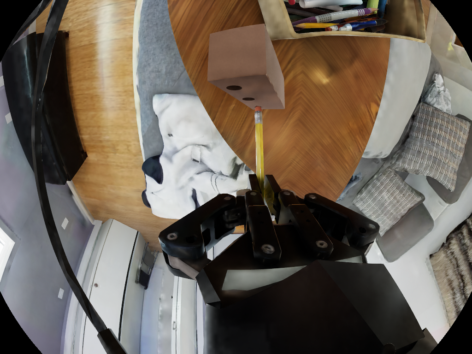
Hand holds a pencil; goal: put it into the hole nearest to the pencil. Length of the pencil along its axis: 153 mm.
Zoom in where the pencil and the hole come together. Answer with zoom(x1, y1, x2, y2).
zoom(210, 60, 310, 160)
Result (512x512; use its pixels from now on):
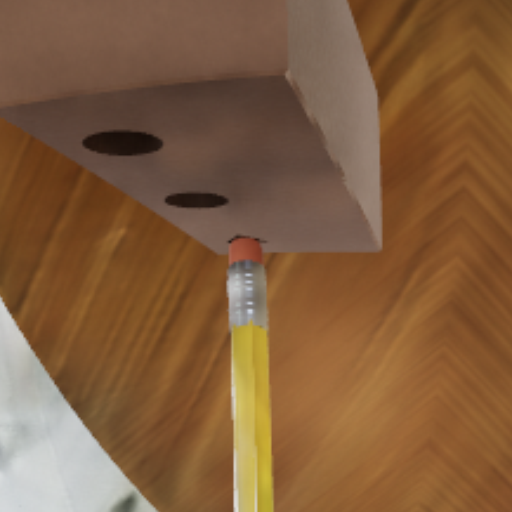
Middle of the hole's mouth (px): [196, 200]
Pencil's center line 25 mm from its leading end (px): [249, 362]
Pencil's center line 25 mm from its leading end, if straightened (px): [244, 369]
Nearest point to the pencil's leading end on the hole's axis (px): [196, 243]
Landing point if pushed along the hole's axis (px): [245, 200]
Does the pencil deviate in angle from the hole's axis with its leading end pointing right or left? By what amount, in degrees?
2° left
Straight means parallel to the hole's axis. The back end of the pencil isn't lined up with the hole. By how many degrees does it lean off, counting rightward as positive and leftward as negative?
+2°
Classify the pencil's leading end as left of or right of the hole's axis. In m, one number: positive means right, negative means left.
0.010
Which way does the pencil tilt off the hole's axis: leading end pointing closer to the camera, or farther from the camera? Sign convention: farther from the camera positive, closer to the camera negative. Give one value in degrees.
16
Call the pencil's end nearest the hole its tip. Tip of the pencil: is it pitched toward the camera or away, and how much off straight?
Away, 16°
